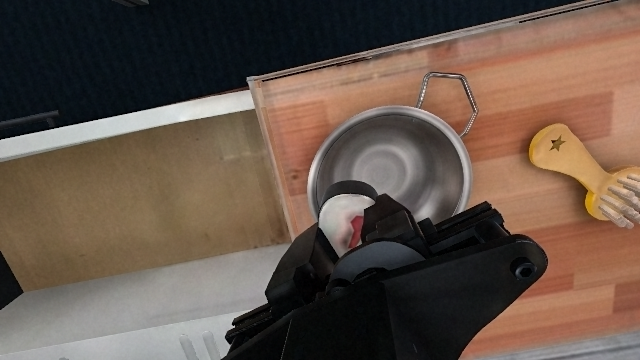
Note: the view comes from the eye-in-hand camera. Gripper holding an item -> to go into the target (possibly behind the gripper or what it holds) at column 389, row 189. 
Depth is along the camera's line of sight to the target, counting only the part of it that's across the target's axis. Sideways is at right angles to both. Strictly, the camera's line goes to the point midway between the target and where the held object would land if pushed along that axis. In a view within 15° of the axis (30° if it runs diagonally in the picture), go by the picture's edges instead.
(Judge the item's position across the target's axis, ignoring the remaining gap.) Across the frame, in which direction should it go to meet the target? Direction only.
right
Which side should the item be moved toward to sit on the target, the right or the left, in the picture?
right
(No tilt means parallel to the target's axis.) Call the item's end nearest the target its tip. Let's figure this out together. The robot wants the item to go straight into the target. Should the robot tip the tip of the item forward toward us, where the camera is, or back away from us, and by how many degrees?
Forward toward us, 4 degrees.
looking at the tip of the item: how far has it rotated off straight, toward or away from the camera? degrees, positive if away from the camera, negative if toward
+4°
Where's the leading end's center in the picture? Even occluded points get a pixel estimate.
(352, 212)
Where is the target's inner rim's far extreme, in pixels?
(417, 247)
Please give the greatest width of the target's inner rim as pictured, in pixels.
150 px
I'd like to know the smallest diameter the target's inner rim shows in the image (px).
137 px
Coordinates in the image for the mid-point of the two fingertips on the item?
(352, 226)
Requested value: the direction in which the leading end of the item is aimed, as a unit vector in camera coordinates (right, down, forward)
[0.09, -0.28, 0.95]
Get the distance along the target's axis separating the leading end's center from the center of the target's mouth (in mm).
29.5 mm
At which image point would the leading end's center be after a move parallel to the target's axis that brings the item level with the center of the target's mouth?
(346, 192)
